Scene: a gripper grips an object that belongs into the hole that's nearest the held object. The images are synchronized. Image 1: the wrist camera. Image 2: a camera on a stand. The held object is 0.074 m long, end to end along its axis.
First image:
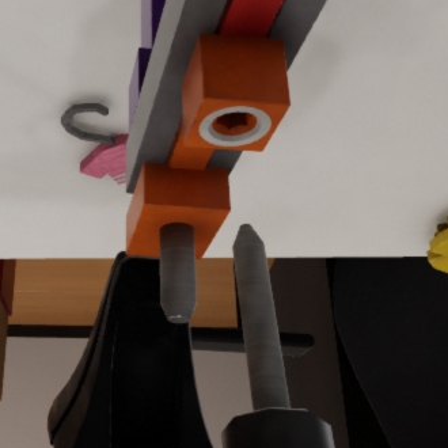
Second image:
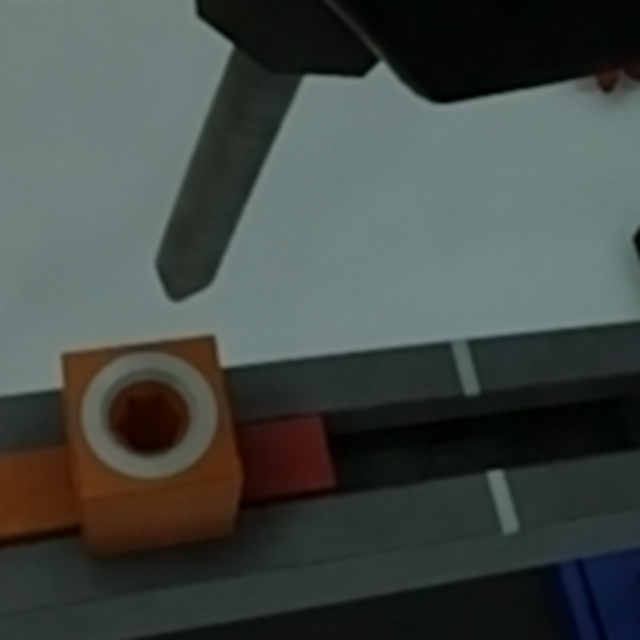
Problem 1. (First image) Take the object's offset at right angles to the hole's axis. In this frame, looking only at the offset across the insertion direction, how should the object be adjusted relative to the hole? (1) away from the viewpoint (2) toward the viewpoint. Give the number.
1

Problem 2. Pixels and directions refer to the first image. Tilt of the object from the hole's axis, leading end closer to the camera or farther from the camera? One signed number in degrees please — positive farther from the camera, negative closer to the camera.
8

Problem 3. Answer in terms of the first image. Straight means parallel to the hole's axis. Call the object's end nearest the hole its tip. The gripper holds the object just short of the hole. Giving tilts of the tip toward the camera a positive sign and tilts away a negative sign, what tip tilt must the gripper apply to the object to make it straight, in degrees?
+8°

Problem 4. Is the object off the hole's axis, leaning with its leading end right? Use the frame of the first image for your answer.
no

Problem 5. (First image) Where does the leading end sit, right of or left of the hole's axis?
right
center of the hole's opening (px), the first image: (234, 127)
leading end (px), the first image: (245, 225)
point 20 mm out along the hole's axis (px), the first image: (240, 209)
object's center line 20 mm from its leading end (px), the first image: (258, 315)
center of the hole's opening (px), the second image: (149, 413)
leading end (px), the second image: (175, 294)
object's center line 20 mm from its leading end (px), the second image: (225, 166)
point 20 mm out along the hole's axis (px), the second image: (153, 321)
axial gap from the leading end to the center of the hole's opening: 24.6 mm
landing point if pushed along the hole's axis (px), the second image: (166, 411)
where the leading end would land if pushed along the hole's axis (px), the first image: (237, 122)
